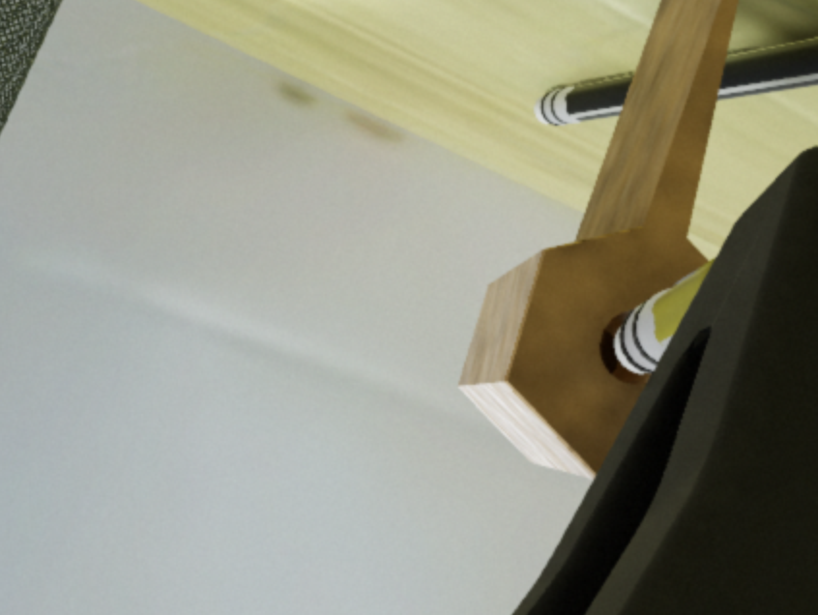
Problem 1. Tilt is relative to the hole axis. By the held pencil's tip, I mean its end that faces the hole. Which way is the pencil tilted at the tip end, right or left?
Left

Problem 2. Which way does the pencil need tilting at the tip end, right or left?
Right

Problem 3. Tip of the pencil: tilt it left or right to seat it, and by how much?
Right by 3°

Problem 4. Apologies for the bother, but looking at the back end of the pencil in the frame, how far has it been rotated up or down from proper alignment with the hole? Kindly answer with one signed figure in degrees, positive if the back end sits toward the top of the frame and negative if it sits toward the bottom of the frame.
+7°

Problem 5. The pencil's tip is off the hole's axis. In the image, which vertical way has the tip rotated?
Down
